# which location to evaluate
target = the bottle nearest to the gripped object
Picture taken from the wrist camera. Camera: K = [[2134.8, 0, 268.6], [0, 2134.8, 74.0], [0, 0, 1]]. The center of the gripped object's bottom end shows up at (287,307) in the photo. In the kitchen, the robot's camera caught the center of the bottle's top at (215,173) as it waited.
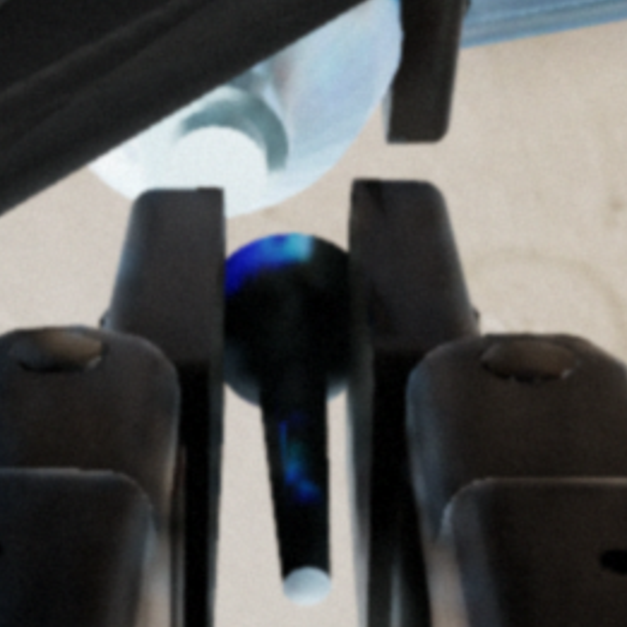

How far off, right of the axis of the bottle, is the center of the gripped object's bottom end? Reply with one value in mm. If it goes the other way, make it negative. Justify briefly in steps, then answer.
Leading end at (287,307), bottle at (215,173)
Gap along the axis ≈ 27.2 mm
Pushed straight on, it lands at (277,152)
Its miss has a component of 62.3 px right
Scale that way ≈ 11.59 px/mm
Offset = 62.3 / 11.59 = 5.4 mm
So: +5.4

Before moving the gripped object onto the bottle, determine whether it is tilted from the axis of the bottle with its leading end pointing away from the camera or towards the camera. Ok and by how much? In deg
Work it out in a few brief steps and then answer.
If it were straight, the gripped object would be seen about 29° from end-on
It's seen about 34° from end-on
Its back end leans 34 - 29 = 5° away from the camera, so its leading end points towards the camera
So: Towards, 5 degrees

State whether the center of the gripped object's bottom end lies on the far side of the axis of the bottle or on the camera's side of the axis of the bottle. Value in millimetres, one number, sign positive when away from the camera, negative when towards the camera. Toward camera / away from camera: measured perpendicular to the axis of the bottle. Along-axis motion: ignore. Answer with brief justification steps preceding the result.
Leading end at (287,307), bottle at (215,173)
Gap along the axis ≈ 27.2 mm
Pushed straight on, it lands at (277,152)
Its miss has a component of 19.4 px towards the camera
Scale that way ≈ 10.47 px/mm
Offset = 19.4 / 10.47 = 1.9 mm
So: -1.9
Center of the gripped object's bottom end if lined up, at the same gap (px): (216,331)
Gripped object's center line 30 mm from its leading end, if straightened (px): (303,547)
